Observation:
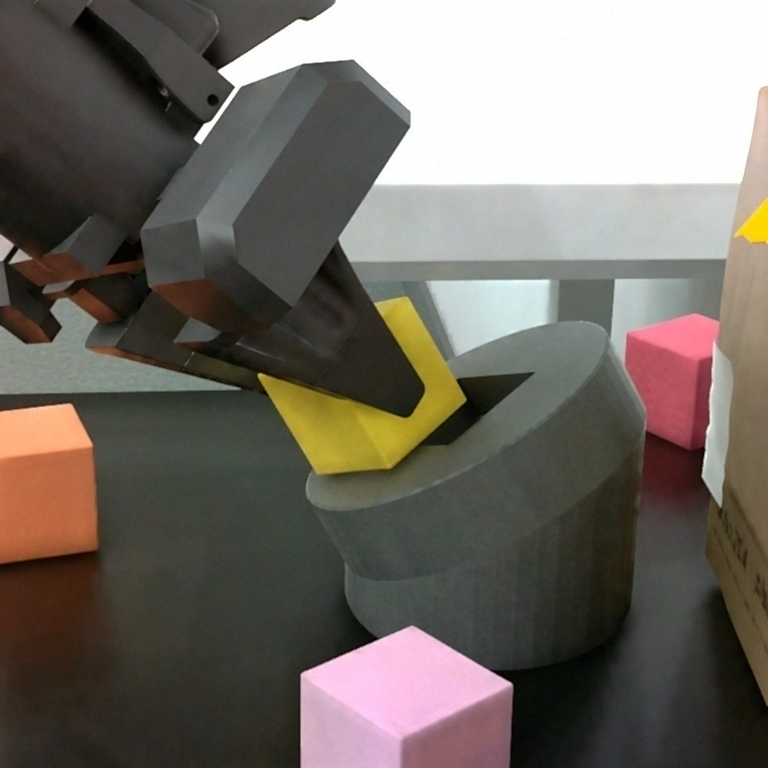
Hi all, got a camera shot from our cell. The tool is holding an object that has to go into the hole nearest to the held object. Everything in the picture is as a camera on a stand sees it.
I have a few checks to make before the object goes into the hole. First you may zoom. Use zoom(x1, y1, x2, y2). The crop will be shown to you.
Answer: zoom(100, 250, 560, 710)
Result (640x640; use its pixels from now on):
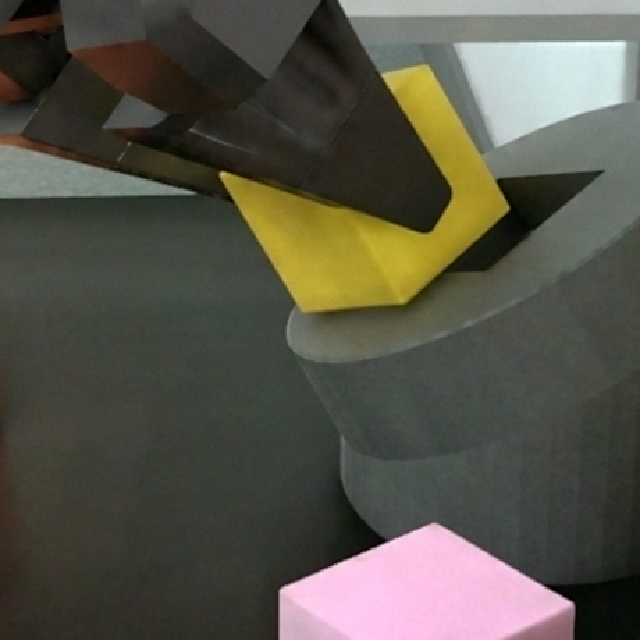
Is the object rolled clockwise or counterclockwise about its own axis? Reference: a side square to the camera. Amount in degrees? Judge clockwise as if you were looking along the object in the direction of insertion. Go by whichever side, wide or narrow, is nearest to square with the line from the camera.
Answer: 34° counterclockwise
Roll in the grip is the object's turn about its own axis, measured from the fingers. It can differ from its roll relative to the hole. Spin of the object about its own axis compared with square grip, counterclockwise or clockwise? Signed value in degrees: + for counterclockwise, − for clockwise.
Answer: 10
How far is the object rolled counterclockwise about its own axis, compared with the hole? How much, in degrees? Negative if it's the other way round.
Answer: 5
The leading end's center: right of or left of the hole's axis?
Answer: Left
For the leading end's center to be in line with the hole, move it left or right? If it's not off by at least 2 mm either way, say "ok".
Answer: Right
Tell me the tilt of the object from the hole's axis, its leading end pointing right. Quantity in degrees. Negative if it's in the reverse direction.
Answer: 1
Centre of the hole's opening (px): [492, 222]
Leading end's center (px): [406, 263]
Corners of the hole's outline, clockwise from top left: [380, 274], [498, 177], [607, 169], [485, 272]
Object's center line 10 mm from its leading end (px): [382, 223]
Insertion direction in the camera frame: [0.47, 0.84, 0.27]
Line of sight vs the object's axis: 73°
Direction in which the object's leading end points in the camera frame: [0.49, 0.83, 0.27]
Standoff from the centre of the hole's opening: 0.1 cm
